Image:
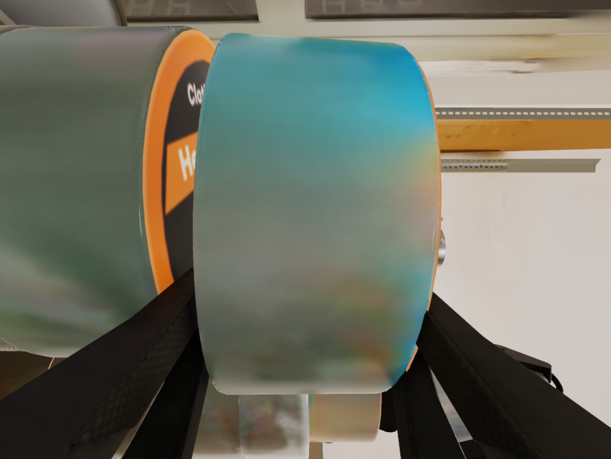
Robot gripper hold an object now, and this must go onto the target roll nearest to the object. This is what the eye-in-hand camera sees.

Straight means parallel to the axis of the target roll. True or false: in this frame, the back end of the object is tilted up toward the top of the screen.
False
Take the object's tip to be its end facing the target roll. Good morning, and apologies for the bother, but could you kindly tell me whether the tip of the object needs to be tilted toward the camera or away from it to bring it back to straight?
Away
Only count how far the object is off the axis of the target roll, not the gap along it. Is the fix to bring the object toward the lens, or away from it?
Away from the lens, 8.4 mm.
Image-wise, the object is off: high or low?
Low
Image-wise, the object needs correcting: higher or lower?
Higher
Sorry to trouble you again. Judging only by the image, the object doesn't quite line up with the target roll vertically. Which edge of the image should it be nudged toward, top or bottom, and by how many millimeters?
Top, 7.9 mm
